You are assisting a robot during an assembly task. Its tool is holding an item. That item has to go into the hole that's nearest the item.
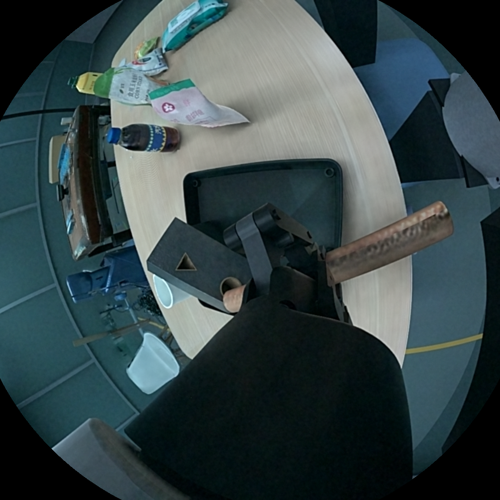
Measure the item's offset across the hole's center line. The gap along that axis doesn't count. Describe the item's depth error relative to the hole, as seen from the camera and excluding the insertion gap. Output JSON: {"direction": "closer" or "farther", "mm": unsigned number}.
{"direction": "closer", "mm": 13.5}
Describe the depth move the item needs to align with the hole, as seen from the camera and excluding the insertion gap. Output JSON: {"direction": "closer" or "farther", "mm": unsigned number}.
{"direction": "farther", "mm": 13.5}
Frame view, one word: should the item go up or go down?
up
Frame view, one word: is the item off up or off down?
down
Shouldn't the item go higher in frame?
Yes
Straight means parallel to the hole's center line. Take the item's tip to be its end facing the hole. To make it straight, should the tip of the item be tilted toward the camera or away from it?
The tip should be tilted 19.9° away from the camera.
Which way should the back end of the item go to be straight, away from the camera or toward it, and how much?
Toward the camera, 19.9 degrees.
